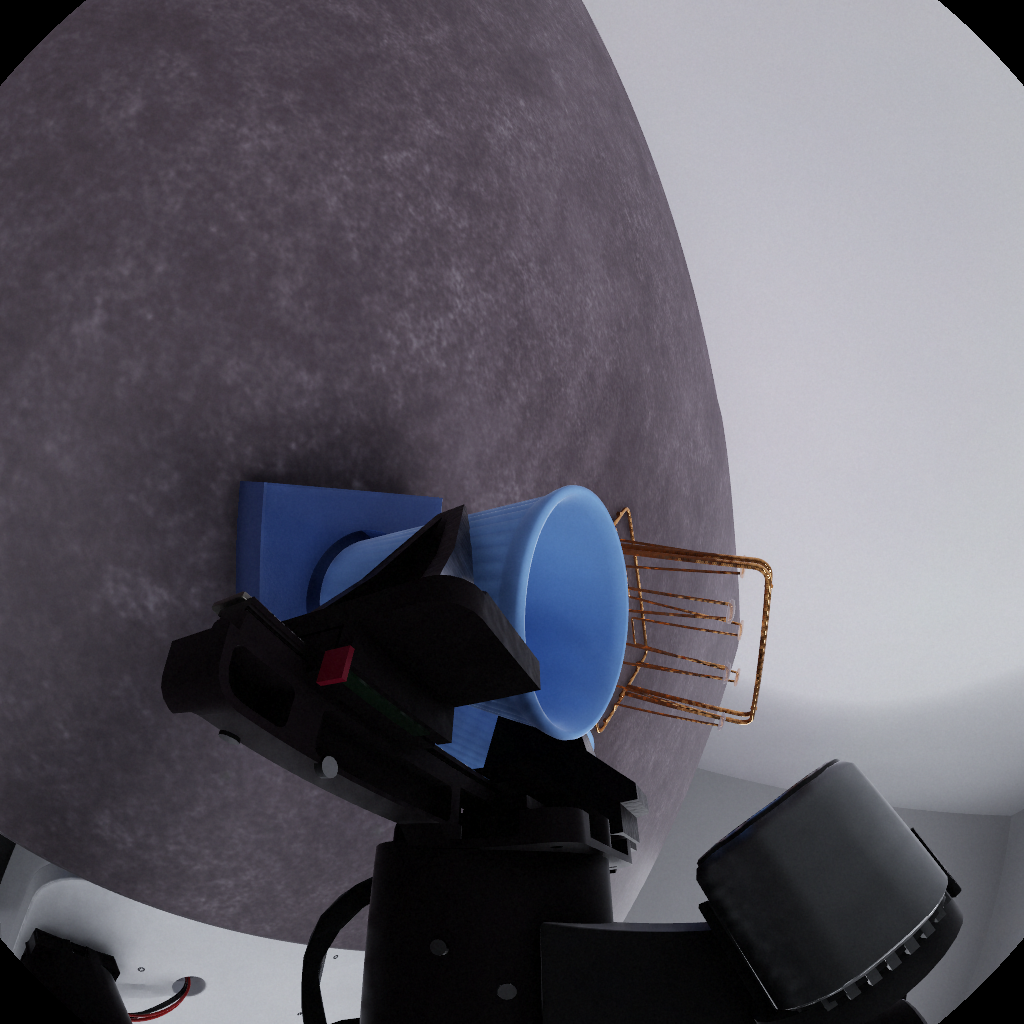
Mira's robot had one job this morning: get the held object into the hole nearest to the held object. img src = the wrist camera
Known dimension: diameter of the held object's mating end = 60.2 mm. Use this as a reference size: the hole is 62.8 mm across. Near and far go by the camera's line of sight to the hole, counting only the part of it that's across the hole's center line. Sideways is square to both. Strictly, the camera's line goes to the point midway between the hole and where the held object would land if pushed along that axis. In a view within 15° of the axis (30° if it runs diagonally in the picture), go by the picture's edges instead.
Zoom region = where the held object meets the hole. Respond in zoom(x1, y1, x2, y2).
zoom(160, 450, 650, 940)
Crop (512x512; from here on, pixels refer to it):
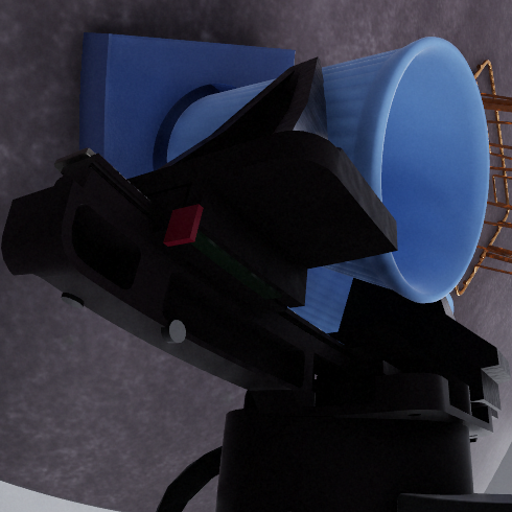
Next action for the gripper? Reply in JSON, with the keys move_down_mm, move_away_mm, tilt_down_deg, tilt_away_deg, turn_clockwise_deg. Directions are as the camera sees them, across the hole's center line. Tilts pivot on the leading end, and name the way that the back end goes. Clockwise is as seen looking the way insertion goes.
{"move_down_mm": -1.3, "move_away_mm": 2.5, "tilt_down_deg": 10, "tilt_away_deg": -1, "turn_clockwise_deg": 0}
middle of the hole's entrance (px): (215, 154)
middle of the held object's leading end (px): (218, 158)
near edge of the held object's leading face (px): (168, 138)
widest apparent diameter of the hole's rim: 141 px
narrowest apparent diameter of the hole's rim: 114 px
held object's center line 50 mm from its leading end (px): (306, 164)
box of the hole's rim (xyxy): [152, 83, 269, 222]
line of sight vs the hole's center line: 36 deg
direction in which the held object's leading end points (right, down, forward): [-0.84, 0.08, 0.54]
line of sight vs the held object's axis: 39 deg
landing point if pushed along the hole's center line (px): (210, 155)
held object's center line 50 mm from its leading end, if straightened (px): (298, 188)
